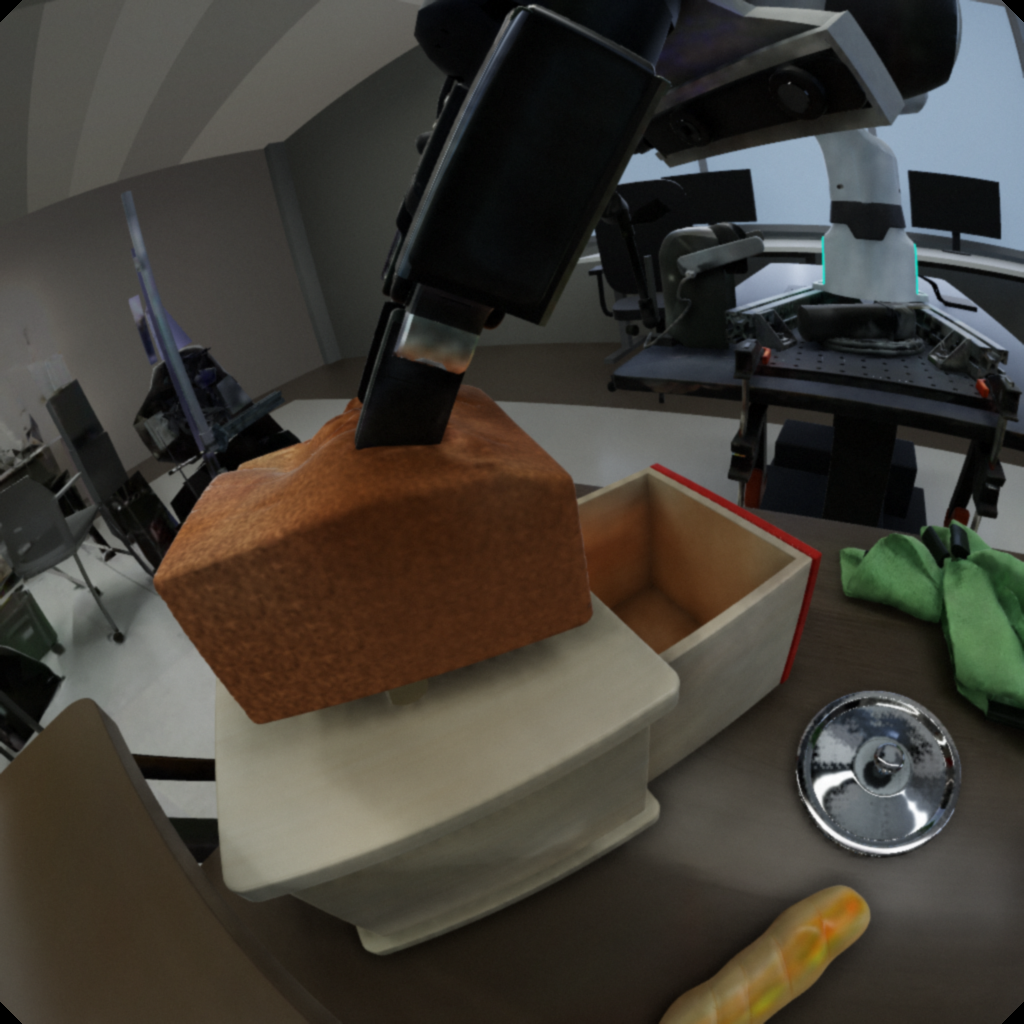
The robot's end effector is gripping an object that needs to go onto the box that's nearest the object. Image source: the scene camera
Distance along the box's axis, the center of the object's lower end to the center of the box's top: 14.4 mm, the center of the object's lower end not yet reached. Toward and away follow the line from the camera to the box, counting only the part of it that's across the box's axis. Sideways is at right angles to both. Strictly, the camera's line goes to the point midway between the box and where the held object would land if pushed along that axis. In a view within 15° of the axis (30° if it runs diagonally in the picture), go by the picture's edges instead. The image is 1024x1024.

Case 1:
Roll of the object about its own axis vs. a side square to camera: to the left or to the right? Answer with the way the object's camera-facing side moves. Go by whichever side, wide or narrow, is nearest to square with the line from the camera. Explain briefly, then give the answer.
Across its lower end, its midline runs from (272, 627) to (539, 542)
Square to the camera, that would run from (271, 639) to (532, 533)
So it's rolled about 8° to the left
Final answer: Left
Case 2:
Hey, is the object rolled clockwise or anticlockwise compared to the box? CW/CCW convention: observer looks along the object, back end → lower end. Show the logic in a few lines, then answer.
Across its lower end, its midline runs from (272, 627) to (539, 542)
Matched to the box, that would run from (271, 641) to (530, 531)
So it's rolled about 9° clockwise
Final answer: Clockwise
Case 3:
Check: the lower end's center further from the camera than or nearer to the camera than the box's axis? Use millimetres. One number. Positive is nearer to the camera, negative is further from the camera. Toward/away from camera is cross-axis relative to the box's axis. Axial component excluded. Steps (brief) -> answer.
Lower end at (402, 587), box at (386, 646)
Gap along the axis ≈ 14.4 mm
Pushed straight on, it lands at (414, 615)
Its miss has a component of 16.9 px further from the camera
Scale that way ≈ 1.72 px/mm
Offset = 16.9 / 1.72 = 9.8 mm
Final answer: -9.8
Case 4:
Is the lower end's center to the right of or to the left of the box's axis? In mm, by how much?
Right, 14.8 mm
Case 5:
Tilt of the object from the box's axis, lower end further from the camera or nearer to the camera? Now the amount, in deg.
Nearer, 1°
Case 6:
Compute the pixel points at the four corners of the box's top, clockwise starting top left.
(219, 609), (490, 493), (690, 682), (223, 897)
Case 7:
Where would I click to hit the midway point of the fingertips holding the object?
(387, 436)
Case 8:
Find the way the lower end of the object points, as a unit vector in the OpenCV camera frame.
[0.19, 0.84, 0.50]
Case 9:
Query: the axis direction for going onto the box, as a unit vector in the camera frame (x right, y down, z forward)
[0.19, 0.83, 0.52]
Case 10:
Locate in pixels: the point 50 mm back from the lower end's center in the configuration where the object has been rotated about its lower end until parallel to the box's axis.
(354, 467)
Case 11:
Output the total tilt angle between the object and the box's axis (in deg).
1°
